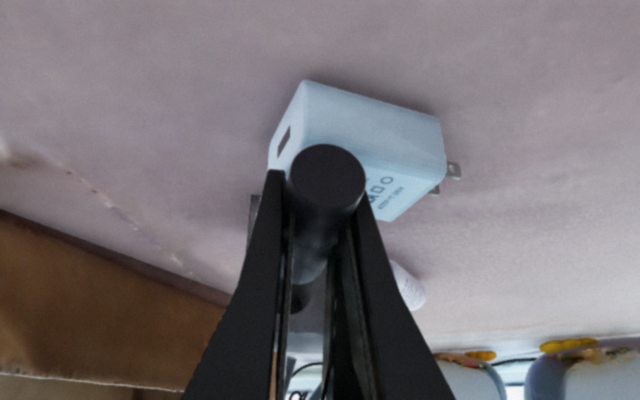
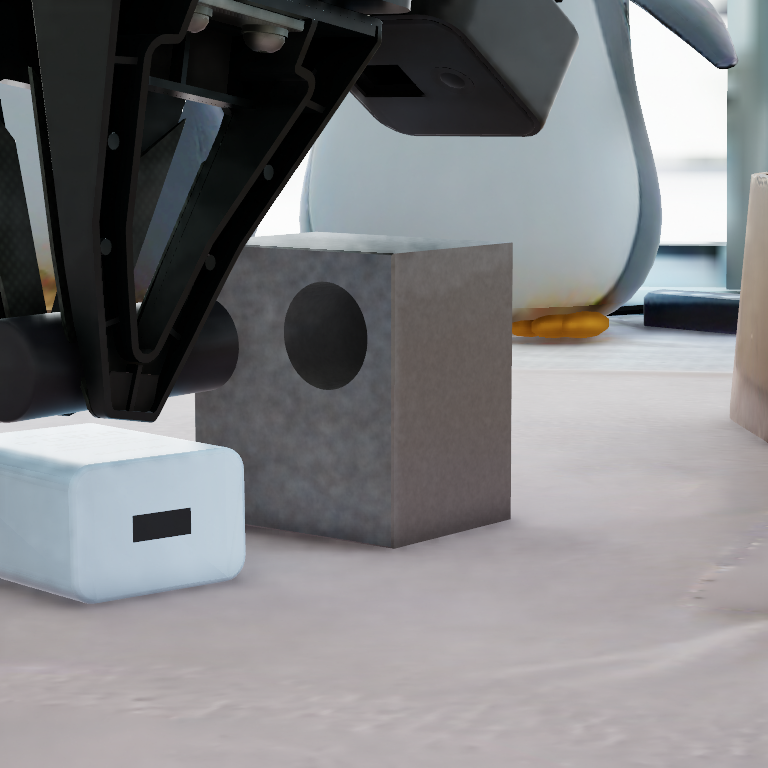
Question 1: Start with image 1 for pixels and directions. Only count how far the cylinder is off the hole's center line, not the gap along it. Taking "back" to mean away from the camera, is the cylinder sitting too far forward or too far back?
too far forward
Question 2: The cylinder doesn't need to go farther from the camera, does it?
Yes, it does.
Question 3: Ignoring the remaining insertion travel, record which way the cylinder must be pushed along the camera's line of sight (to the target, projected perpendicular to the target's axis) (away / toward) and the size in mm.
Away, 1.7 mm
